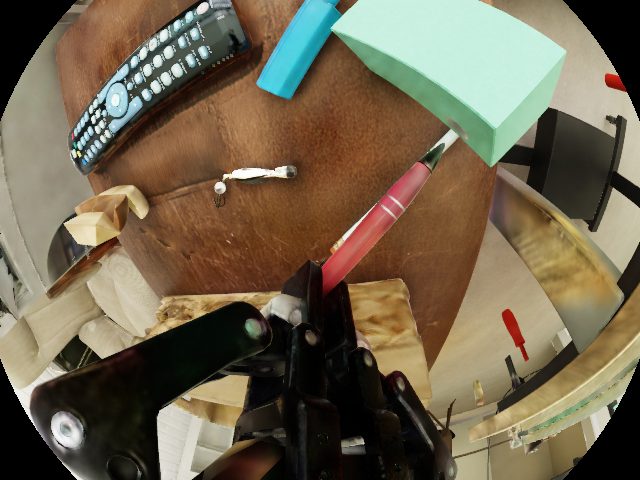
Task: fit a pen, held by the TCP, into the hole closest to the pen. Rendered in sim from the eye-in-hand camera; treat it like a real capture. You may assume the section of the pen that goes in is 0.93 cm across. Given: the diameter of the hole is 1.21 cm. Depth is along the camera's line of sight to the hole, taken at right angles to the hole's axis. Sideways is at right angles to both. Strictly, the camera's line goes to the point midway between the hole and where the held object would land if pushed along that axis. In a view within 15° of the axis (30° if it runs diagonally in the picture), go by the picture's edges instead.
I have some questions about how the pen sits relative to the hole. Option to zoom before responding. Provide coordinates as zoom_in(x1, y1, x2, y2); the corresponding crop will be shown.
zoom_in(400, 100, 500, 200)
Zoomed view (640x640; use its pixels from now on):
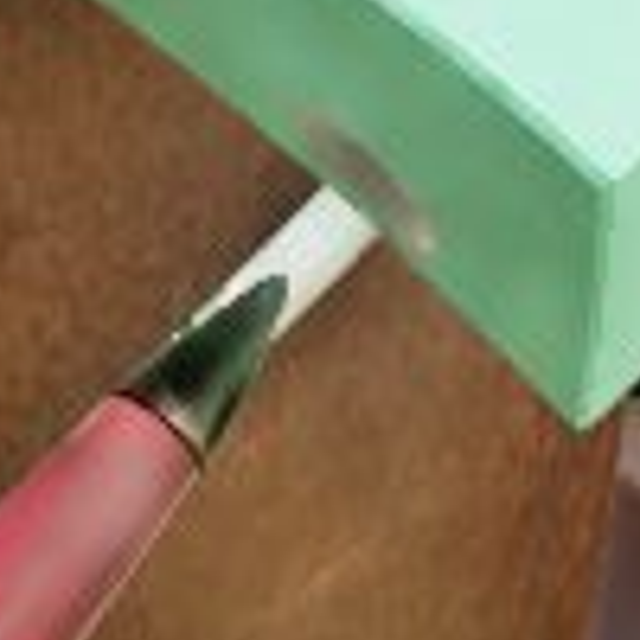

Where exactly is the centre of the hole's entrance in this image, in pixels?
[369, 182]

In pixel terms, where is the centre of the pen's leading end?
[288, 271]

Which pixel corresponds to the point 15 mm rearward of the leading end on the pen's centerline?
[168, 417]

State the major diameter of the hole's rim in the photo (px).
182

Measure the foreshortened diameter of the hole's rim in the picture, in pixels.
39

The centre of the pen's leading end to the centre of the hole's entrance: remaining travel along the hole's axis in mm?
8 mm

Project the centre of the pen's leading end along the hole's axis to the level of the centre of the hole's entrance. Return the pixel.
[363, 197]

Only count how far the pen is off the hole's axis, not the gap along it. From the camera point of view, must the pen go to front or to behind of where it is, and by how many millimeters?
To front, 5 mm

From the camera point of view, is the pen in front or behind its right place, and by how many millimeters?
Behind, 5 mm

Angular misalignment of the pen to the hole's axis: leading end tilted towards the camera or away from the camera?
Away

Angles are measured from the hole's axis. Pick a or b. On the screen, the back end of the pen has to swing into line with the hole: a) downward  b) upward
b
